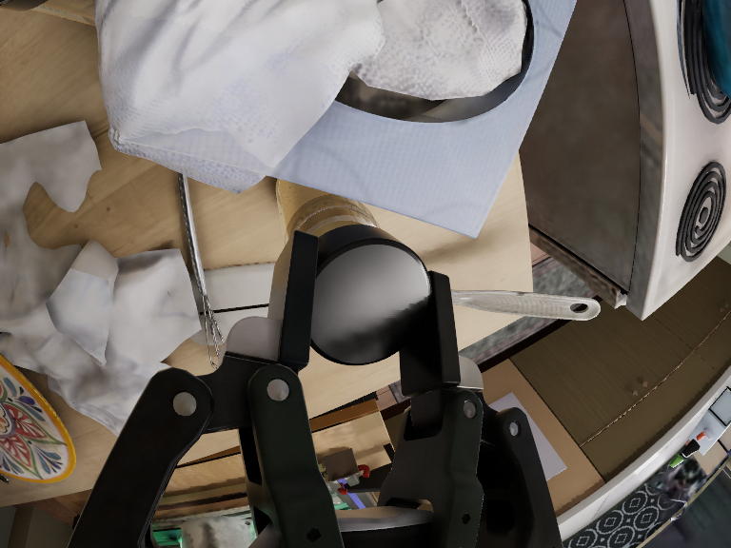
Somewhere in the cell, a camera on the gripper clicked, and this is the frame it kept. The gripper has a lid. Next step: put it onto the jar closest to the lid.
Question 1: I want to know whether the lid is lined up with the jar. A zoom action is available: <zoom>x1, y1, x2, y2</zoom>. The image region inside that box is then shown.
<zoom>280, 180, 470, 370</zoom>
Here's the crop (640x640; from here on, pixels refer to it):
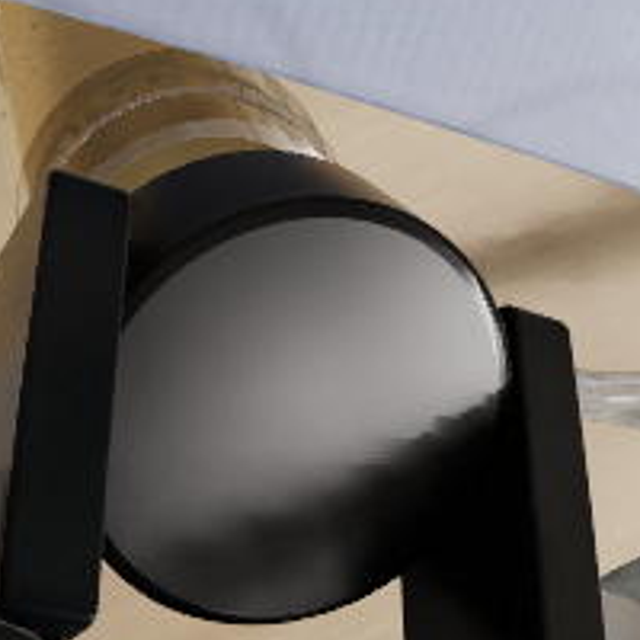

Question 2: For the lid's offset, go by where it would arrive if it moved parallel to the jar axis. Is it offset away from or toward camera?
Toward

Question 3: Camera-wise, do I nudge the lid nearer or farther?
farther

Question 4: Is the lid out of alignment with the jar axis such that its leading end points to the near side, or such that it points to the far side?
far side

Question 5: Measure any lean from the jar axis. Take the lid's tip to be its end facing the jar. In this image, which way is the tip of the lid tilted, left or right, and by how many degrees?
Left, 7 degrees

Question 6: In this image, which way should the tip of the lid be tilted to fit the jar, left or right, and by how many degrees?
Right, 7 degrees
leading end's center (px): (245, 359)
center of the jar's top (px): (207, 272)
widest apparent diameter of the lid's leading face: 427 px
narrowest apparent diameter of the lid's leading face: 374 px
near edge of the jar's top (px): (145, 134)
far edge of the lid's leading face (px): (320, 515)
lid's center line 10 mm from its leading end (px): (279, 402)
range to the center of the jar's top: 13.6 cm
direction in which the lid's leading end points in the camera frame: [-0.34, -0.35, 0.87]
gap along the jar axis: 2.14 cm
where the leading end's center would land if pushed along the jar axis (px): (200, 260)
